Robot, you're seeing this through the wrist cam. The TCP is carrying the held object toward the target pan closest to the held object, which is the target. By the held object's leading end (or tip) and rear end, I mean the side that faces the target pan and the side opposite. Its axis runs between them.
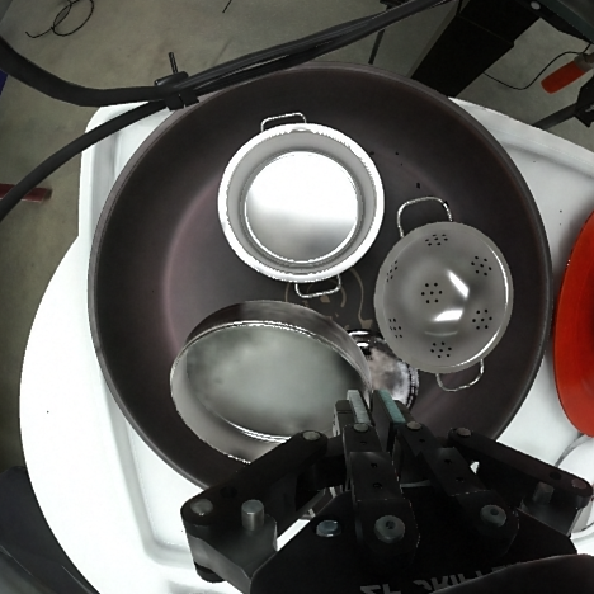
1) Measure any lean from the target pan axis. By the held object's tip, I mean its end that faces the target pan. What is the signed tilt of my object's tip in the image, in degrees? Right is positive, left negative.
4°

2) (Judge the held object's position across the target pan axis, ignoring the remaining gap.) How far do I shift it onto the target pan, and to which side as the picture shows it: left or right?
29 mm to the right

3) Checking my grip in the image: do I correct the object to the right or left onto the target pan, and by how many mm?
Right, 29 mm

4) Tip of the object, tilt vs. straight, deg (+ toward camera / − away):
20°

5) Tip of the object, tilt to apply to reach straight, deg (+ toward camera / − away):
-20°

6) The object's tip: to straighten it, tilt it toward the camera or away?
Away, by 20°.

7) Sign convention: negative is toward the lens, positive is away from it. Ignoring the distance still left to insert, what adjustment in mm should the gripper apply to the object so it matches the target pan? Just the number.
-29
